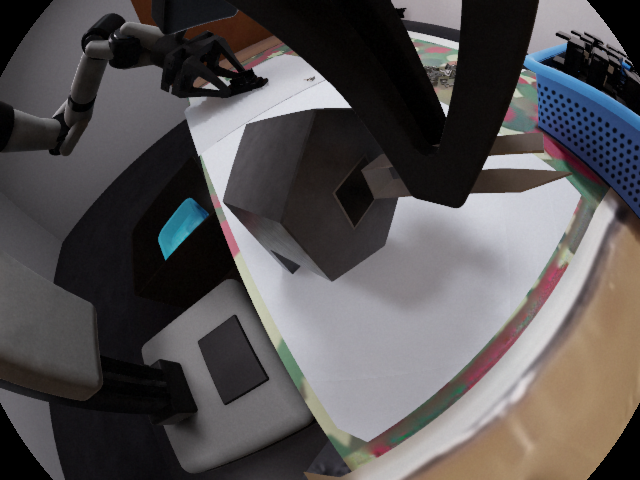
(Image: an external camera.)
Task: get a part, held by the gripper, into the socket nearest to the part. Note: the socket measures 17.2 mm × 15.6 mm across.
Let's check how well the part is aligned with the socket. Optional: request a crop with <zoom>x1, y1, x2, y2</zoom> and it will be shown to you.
<zoom>260, 90, 420, 250</zoom>
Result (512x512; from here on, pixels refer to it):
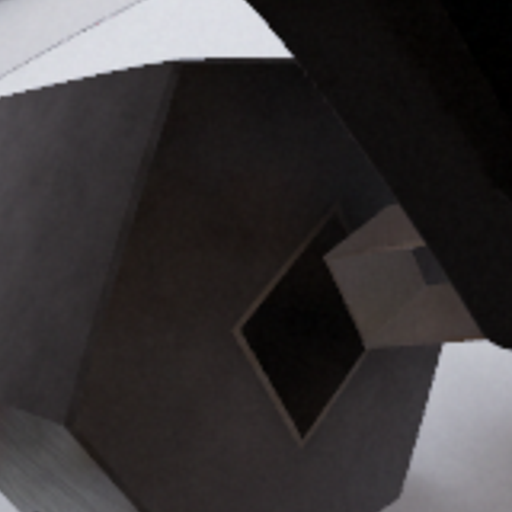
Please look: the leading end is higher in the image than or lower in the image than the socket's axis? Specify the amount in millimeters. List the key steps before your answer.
Leading end at (376, 274), socket at (319, 325)
Gap along the axis ≈ 2.5 mm
Pushed straight in, it lands at (357, 272)
Its miss has a component of 58.4 px toward the top of the picture
Scale that way ≈ 9.76 px/mm
Offset = 58.4 / 9.76 = 6.0 mm
Answer: higher, 6.0 mm
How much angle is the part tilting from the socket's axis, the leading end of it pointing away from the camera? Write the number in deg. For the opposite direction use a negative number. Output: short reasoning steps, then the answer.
If it were straight, the part would be seen about 57° from end-on
It's seen about 49° from end-on
Its back end leans 57 - 49 = 8° nearer to the camera, so its leading end points further from the camera
Answer: 8
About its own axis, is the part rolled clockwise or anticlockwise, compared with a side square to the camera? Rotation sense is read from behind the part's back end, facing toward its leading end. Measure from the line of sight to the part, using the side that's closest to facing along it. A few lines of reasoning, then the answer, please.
Across its leading end, its midline runs from (355, 229) to (396, 318)
Square to the camera, that would run from (367, 225) to (384, 324)
So it's rolled about 22° anticlockwise
Answer: anticlockwise
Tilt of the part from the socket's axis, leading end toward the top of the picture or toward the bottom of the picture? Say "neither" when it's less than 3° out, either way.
down
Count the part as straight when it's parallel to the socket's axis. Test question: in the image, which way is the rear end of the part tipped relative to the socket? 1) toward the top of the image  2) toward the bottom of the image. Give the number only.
1
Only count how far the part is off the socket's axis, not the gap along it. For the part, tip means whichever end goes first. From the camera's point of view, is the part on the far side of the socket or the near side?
The far side
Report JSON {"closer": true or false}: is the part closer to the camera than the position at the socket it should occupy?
{"closer": false}
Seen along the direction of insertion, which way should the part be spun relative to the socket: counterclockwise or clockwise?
It should be spun counterclockwise.
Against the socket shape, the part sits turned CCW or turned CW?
CW
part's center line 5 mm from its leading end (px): (414, 269)
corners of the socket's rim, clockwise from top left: (335, 210), (383, 323), (302, 439), (239, 329)
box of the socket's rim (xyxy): [239, 210, 383, 439]
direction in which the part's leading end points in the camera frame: [-0.57, -0.07, 0.82]
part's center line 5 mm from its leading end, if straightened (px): (418, 280)
